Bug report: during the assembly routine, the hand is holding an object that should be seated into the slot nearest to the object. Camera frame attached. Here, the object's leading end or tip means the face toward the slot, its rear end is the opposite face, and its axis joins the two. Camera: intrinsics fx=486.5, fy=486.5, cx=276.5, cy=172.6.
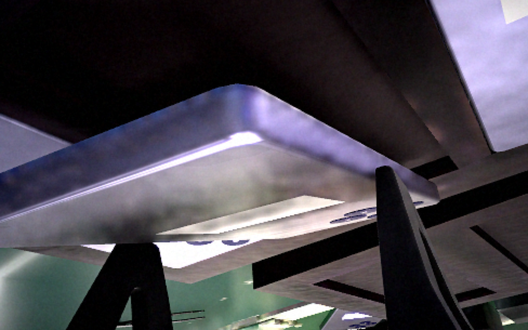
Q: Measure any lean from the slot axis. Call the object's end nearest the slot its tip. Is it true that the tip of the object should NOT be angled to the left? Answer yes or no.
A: yes
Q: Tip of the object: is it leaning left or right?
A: Left.
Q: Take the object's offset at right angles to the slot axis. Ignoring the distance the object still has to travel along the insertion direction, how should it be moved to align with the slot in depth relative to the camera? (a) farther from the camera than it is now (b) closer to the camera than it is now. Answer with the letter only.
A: a
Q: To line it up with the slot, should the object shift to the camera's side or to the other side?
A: the other side
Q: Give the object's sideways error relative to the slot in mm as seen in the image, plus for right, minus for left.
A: -6.8 mm
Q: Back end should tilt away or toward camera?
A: toward
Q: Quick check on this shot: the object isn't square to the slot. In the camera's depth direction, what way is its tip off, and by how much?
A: Toward the camera, 15°
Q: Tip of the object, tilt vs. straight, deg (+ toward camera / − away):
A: 15°
